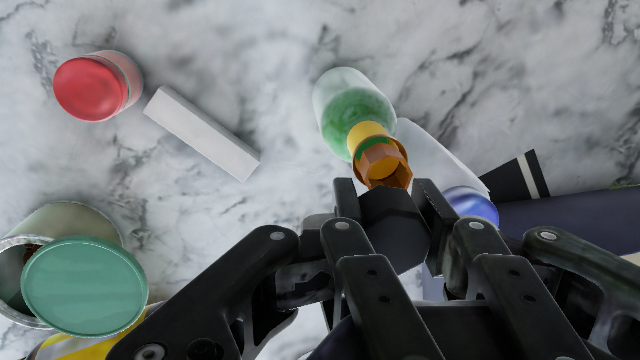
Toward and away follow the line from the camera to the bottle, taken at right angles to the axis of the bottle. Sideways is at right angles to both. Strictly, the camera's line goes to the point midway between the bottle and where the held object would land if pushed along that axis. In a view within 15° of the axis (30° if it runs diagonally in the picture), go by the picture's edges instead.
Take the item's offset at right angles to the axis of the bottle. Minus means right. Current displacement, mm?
9.1 mm
